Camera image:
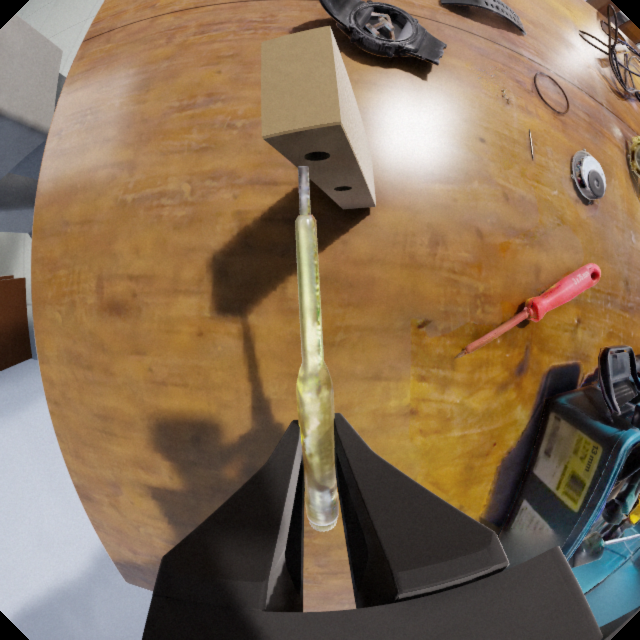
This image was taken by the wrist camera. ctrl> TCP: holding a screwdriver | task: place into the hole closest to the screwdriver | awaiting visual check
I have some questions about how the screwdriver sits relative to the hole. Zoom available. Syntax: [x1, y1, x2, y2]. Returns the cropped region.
[210, 110, 390, 290]
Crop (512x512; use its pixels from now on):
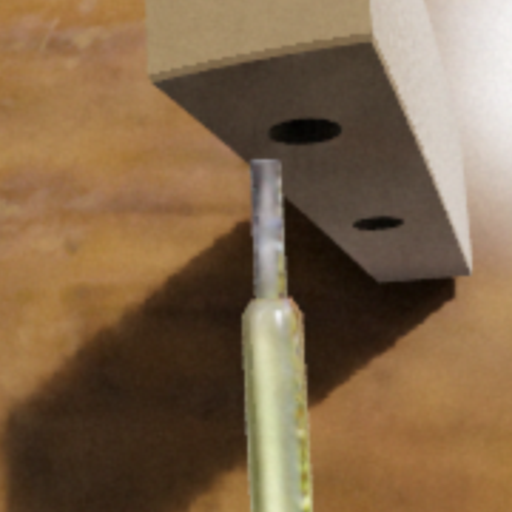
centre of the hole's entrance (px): (304, 131)
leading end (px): (264, 160)
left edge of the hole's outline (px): (267, 134)
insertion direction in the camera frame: [-0.06, -0.98, -0.18]
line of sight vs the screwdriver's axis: 78 deg
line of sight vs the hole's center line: 69 deg
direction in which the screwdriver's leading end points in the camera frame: [-0.04, -0.95, -0.31]
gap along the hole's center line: 2.2 mm
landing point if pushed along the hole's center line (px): (263, 139)
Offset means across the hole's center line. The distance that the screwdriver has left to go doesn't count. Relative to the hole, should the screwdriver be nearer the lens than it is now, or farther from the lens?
Nearer
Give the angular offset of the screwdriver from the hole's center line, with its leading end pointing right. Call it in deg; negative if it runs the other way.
+1
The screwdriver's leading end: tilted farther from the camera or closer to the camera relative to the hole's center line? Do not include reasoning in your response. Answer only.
closer
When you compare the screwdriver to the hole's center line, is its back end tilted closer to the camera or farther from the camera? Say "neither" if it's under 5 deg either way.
farther
